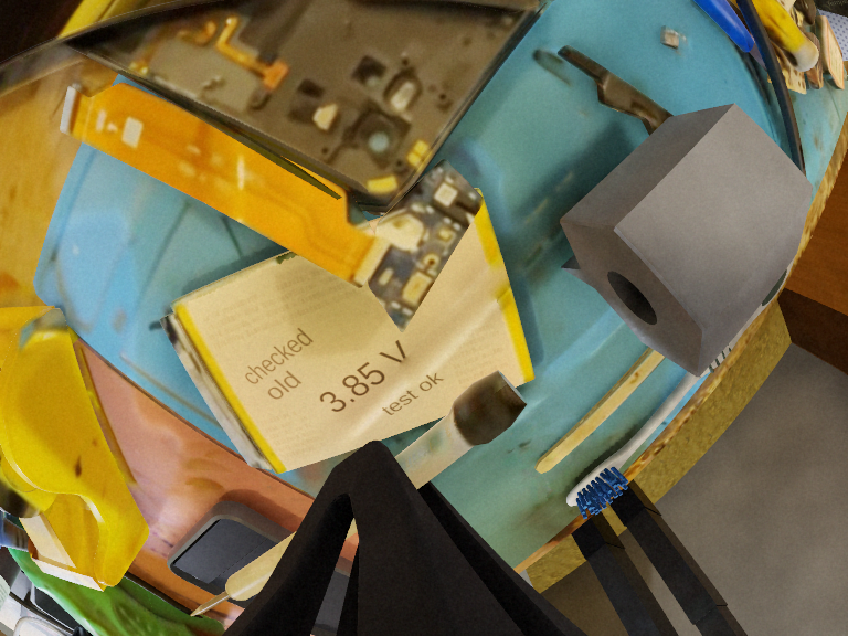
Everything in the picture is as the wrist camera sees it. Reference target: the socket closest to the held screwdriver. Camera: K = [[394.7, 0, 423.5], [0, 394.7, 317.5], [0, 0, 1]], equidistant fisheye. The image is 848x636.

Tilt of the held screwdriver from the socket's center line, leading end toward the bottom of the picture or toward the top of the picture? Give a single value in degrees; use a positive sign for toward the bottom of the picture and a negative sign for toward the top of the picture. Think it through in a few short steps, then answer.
Leading end at (512, 386)
50 mm back along its center line: (340, 522)
If it were straight, that would be at (340, 520)
The difference has a component of 1.1 px toward the bottom of the picture
At about 4.27 px/mm, that's 1.1 / 4.27 = 0.3 mm
Its tail end leans asin(0.3 / 50) = 0° that way
=> 0
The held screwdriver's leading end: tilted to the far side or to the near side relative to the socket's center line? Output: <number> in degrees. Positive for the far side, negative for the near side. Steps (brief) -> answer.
If it were straight, the held screwdriver would be seen about 95° from end-on
It's seen about 94° from end-on
Its tail end leans 95 - 94 = 1° to the near side, so its leading end points to the far side
=> 1
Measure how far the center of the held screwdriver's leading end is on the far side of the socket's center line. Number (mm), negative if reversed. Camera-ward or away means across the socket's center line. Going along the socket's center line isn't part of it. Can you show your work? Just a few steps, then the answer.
Leading end at (512, 386), socket at (631, 298)
Gap along the axis ≈ 31.4 mm
Pushed straight in, it lands at (627, 280)
Its miss has a component of 8.8 px to the near side
Scale that way ≈ 1.4 px/mm
Offset = 8.8 / 1.4 = 6.3 mm
=> -6.3
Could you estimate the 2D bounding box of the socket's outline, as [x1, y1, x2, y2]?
[607, 271, 656, 324]
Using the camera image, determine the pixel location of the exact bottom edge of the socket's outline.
(655, 324)
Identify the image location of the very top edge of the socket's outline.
(607, 272)
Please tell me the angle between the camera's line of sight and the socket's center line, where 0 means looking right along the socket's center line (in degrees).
73°
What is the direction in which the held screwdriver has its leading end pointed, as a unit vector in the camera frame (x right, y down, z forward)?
[0.73, -0.67, -0.12]
